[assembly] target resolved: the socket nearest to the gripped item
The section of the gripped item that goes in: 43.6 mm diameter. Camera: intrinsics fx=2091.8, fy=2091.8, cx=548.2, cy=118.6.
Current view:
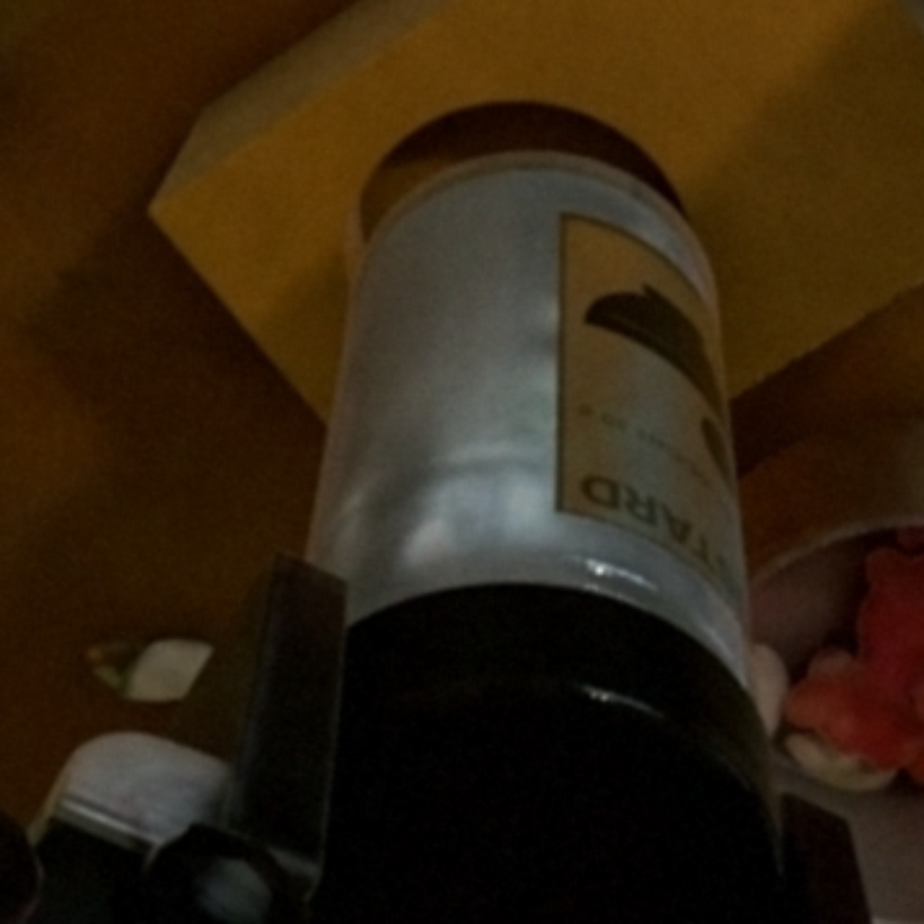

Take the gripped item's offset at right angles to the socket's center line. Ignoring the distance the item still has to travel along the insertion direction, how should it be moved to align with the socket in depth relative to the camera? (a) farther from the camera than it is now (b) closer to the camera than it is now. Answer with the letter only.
a
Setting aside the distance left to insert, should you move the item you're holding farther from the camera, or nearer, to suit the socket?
Farther
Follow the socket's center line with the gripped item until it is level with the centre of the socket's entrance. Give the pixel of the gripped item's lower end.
(540, 249)
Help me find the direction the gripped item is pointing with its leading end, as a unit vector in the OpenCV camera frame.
[0.01, -0.46, 0.89]
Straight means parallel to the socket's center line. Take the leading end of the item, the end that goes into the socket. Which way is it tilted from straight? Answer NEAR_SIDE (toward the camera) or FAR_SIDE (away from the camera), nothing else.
NEAR_SIDE
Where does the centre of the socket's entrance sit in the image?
(519, 264)
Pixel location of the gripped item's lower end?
(534, 302)
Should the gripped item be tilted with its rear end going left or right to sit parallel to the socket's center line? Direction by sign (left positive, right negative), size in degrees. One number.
2
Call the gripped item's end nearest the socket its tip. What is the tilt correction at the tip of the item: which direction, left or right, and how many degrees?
Right, 2°
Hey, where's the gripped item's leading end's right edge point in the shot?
(711, 320)
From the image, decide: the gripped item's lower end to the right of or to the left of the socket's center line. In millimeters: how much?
2 mm right
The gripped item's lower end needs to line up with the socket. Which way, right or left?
Left
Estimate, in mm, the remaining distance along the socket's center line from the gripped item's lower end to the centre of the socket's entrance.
16 mm
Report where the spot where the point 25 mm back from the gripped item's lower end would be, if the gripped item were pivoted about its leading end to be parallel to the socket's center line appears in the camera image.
(523, 402)
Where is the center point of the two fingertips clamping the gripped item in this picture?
(513, 752)
